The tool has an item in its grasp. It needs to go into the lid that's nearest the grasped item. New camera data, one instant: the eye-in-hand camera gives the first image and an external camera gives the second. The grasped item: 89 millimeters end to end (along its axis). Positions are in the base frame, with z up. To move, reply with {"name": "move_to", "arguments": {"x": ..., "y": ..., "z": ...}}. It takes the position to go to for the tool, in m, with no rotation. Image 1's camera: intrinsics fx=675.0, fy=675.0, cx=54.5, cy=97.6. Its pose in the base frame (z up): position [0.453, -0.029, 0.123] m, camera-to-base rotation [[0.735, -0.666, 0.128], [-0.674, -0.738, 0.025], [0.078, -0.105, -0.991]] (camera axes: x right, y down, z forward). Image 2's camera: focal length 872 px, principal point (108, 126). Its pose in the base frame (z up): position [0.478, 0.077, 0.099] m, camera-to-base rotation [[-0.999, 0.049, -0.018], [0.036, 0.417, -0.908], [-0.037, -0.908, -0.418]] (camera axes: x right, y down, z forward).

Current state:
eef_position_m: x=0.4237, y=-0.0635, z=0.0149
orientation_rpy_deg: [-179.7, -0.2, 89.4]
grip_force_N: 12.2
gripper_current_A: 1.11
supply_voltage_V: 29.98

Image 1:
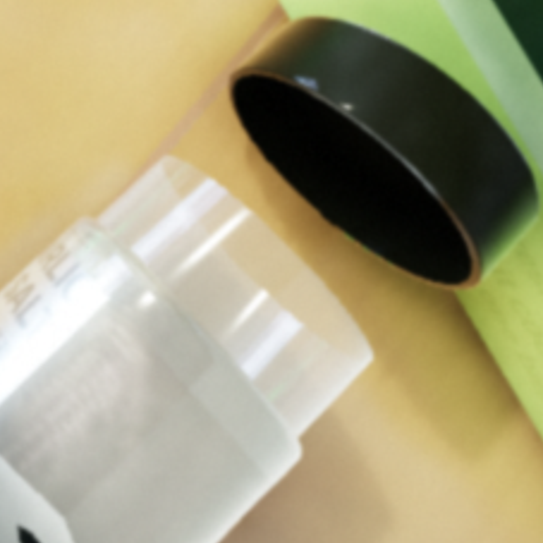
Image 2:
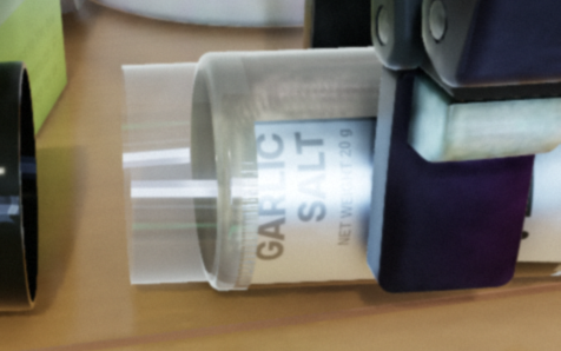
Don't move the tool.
{"name": "move_to", "arguments": {"x": 0.4237, "y": -0.0635, "z": 0.0149}}
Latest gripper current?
1.11 A
